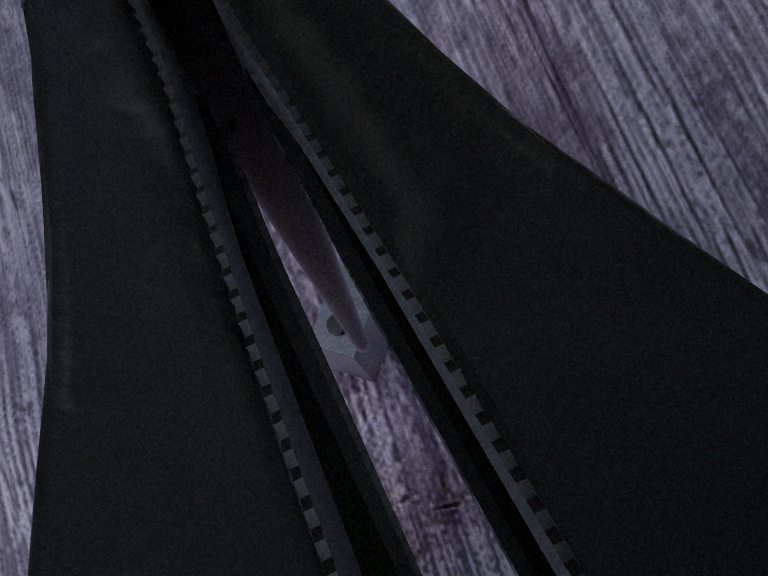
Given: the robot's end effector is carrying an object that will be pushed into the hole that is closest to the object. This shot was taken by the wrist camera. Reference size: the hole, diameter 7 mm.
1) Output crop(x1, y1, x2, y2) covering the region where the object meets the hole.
crop(310, 300, 430, 420)
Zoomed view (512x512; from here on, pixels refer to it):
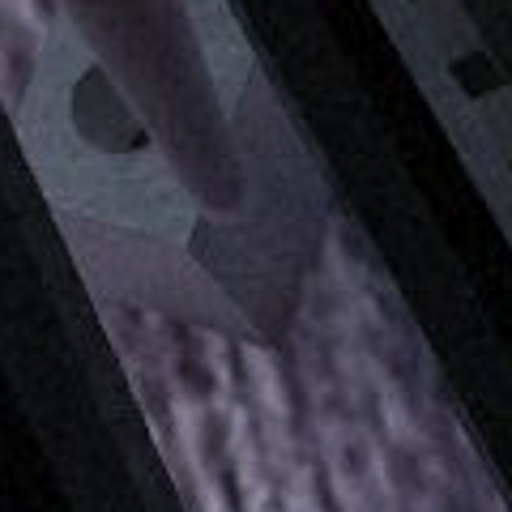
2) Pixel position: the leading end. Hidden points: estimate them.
[227, 201]
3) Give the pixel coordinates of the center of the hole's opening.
[120, 103]
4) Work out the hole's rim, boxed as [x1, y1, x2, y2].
[70, 54, 170, 153]
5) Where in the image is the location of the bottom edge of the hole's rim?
[119, 153]
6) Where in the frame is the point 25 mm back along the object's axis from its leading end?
[196, 141]
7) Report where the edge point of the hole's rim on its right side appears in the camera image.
[170, 101]
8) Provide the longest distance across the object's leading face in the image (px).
57 px
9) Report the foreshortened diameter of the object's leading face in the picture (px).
56 px
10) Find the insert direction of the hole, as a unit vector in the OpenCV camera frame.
[0.17, 0.31, 0.94]
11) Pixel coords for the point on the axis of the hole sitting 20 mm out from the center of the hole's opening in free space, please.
[49, 19]
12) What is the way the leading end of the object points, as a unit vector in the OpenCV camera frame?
[0.05, 0.21, 0.98]
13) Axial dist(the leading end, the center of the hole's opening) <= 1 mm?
Yes
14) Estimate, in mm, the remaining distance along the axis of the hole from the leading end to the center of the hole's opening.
0.5 mm
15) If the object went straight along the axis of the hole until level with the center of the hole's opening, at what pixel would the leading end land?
[229, 203]
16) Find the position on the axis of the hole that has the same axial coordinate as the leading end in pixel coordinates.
[118, 101]
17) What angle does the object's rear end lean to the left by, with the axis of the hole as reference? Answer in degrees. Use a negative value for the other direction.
-7
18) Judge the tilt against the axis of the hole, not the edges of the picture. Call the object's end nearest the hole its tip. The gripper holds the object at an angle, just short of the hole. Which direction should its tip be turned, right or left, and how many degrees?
Right, 7 degrees
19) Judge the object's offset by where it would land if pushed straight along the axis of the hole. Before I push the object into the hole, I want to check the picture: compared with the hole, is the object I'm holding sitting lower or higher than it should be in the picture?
lower
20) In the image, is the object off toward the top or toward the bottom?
Bottom
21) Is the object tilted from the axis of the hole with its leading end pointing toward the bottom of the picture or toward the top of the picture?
Up
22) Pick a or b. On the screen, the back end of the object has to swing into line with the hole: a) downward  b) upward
b
